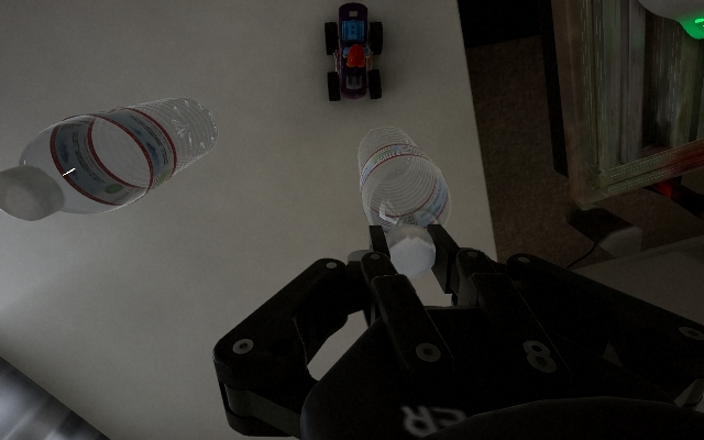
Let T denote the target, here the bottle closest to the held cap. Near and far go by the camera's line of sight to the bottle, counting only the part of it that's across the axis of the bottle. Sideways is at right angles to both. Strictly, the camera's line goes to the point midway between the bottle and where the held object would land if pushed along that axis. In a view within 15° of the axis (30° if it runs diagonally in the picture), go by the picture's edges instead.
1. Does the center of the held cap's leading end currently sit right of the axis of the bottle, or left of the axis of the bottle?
Left

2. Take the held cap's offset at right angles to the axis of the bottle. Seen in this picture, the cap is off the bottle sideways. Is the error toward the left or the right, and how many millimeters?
Toward the left, 9.8 mm

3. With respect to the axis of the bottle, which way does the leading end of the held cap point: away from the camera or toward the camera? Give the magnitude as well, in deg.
1° toward
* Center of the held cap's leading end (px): (406, 246)
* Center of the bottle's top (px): (421, 237)
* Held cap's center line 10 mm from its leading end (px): (409, 257)
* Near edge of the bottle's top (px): (415, 221)
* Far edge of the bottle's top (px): (427, 252)
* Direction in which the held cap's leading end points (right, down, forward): [-0.03, -0.47, 0.88]
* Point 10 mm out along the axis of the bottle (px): (425, 246)
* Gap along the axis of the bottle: 8.3 mm
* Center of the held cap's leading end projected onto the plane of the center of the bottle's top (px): (403, 238)
